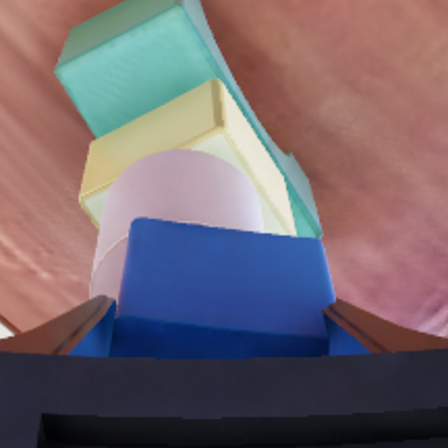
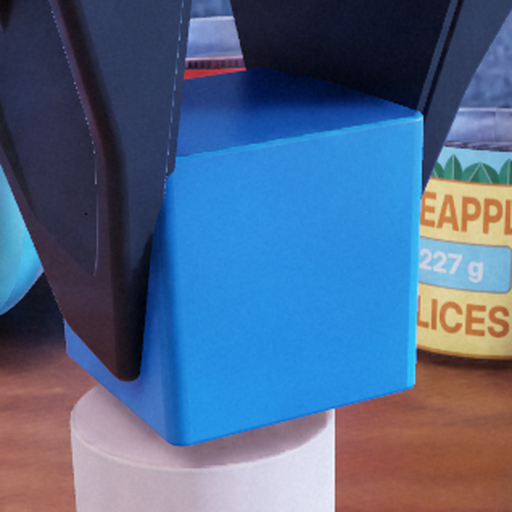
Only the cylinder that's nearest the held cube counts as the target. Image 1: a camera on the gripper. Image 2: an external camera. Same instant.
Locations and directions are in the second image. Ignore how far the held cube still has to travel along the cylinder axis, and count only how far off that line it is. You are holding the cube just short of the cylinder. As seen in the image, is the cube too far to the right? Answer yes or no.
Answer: Yes
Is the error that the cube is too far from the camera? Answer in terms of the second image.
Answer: Yes
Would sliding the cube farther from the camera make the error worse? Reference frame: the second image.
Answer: Yes
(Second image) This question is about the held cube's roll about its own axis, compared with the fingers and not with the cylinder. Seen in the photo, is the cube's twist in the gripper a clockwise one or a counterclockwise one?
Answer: It's a clockwise twist.
